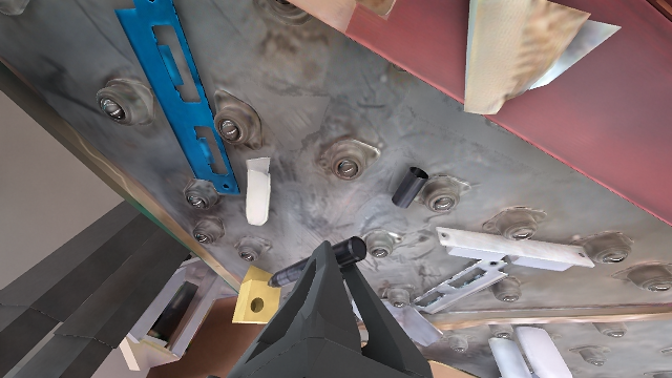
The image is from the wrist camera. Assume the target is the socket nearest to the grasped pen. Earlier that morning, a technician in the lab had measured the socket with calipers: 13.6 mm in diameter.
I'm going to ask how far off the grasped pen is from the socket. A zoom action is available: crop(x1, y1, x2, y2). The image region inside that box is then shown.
crop(210, 240, 320, 350)
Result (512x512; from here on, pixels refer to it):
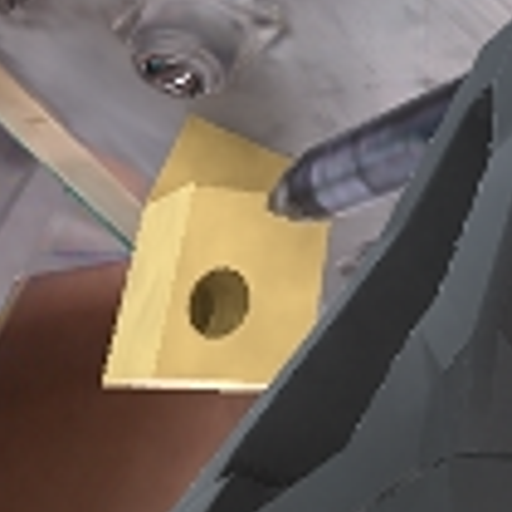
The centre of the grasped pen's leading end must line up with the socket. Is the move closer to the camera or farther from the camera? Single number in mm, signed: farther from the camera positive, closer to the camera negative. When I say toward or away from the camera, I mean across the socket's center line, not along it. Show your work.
Leading end at (271, 204), socket at (219, 302)
Gap along the axis ≈ 16.4 mm
Pushed straight in, it lands at (244, 215)
Its miss has a component of 38.4 px farther from the camera
Scale that way ≈ 4.61 px/mm
Offset = 38.4 / 4.61 = 8.3 mm
So: -8.3
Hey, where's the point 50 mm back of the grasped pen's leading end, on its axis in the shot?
(371, 164)
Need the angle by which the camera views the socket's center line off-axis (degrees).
19°
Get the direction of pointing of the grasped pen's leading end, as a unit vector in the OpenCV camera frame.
[-0.58, 0.45, 0.68]
